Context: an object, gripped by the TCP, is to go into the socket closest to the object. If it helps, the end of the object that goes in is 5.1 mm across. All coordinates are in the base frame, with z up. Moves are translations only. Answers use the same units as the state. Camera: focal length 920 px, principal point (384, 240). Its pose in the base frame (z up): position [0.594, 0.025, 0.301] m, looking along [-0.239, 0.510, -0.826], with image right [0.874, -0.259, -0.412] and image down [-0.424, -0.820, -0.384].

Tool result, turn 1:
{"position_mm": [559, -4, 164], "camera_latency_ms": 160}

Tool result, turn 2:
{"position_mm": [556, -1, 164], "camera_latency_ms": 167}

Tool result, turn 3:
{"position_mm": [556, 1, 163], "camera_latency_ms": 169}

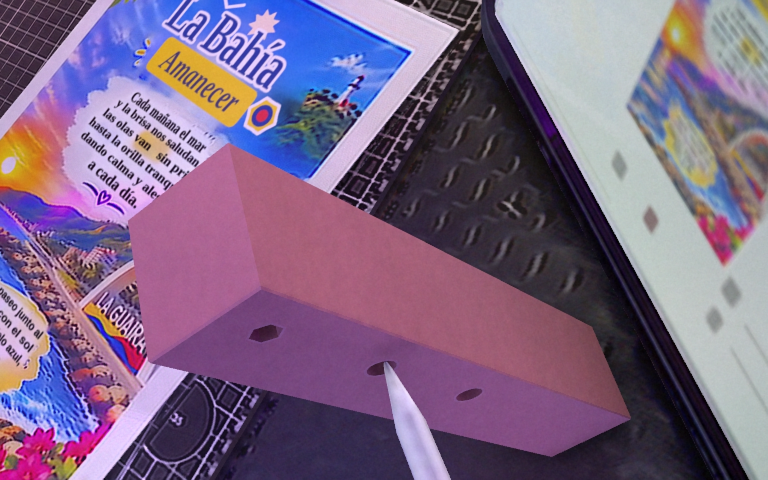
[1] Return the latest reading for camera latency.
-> 169 ms
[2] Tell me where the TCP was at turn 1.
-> [559, -4, 164]
